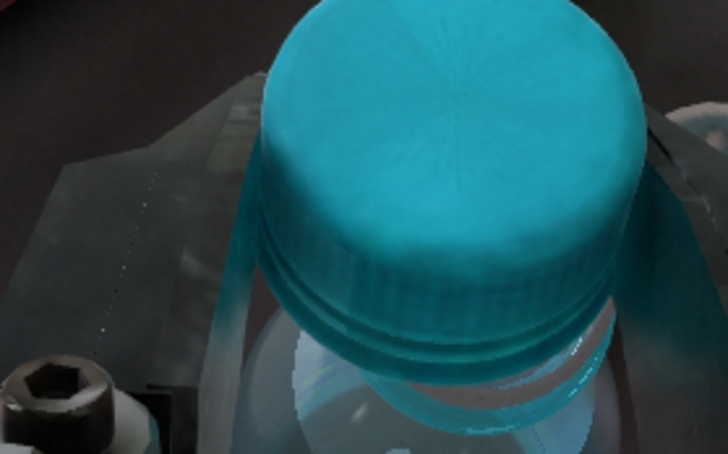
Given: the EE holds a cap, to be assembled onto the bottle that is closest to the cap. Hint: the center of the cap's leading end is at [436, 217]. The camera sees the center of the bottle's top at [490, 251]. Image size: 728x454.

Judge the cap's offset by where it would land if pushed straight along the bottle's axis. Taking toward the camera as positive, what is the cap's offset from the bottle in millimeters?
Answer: 2.7 mm

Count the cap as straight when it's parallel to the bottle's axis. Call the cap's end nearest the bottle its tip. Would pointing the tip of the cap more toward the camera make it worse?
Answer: Yes

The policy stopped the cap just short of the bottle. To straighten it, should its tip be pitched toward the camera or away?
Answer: Its tip should be pitched away from the camera.

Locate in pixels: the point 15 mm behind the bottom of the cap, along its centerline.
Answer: [454, 116]

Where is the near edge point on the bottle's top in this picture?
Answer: [455, 373]

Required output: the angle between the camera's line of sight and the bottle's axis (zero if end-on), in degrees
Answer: 17°

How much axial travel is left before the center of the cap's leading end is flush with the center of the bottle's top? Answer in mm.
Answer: 13.6 mm

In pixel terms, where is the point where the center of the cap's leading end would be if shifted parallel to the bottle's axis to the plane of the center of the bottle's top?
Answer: [426, 260]
